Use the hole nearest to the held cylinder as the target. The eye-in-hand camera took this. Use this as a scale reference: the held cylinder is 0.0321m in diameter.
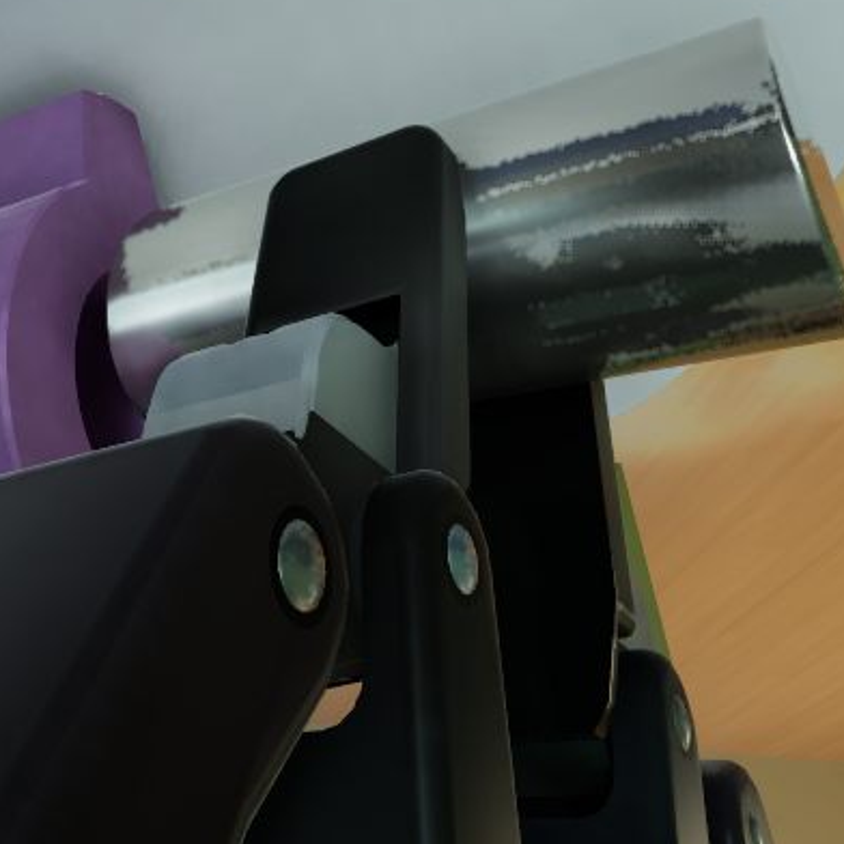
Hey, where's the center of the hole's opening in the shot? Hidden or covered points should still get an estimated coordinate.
[150, 385]
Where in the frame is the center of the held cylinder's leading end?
[188, 322]
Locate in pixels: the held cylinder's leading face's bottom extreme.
[212, 442]
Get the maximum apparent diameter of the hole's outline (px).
257 px
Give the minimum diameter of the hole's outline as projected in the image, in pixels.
132 px
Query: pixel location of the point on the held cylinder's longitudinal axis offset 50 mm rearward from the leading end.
[523, 240]
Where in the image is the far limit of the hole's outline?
[205, 366]
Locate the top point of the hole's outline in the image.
[123, 265]
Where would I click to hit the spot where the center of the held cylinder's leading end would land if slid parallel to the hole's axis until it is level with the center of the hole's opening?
[136, 338]
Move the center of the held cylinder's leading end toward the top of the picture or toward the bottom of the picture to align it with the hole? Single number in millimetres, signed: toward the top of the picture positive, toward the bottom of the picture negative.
-6.7
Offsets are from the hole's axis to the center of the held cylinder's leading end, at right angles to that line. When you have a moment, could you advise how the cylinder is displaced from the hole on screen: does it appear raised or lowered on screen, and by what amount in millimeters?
Raised, 6.7 mm
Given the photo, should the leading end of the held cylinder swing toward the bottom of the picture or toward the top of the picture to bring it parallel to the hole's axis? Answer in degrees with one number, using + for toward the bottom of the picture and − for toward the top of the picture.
3
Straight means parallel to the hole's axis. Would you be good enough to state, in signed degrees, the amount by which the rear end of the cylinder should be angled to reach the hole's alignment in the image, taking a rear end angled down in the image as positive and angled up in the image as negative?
-3°
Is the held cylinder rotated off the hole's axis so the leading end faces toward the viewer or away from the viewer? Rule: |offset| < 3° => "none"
Away
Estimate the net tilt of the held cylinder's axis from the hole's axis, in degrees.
12°
